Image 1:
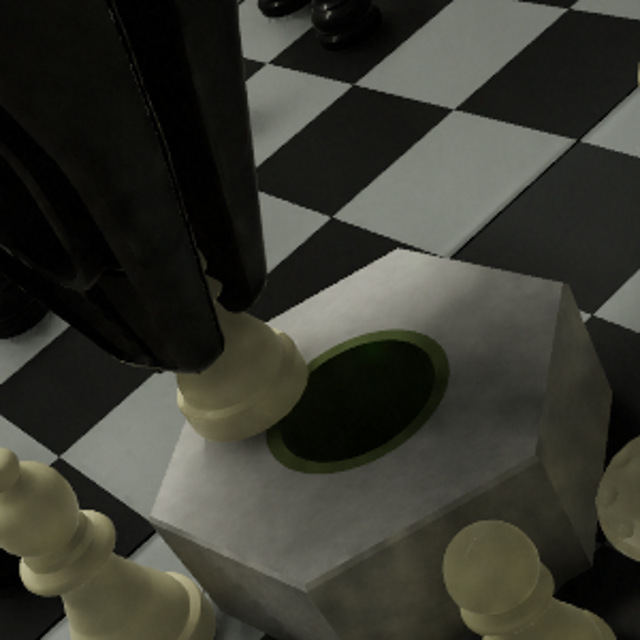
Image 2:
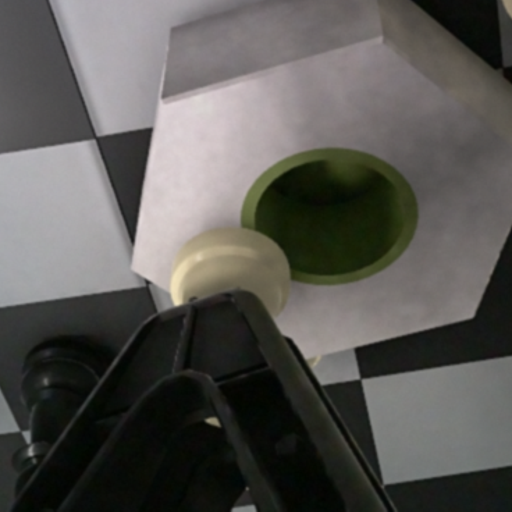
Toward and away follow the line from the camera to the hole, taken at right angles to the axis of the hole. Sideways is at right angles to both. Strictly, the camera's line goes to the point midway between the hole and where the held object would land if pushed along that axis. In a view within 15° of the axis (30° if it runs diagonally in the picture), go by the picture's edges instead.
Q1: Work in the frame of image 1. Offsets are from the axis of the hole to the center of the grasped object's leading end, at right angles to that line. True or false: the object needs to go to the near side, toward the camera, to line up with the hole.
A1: True
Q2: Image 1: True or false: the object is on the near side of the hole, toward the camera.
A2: False
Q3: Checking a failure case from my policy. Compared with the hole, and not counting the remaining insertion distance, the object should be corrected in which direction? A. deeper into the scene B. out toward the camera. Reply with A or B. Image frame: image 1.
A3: B
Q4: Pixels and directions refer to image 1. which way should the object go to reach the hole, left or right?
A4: right
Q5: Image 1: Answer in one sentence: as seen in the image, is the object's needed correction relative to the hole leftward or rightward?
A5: Its needed correction is rightward.
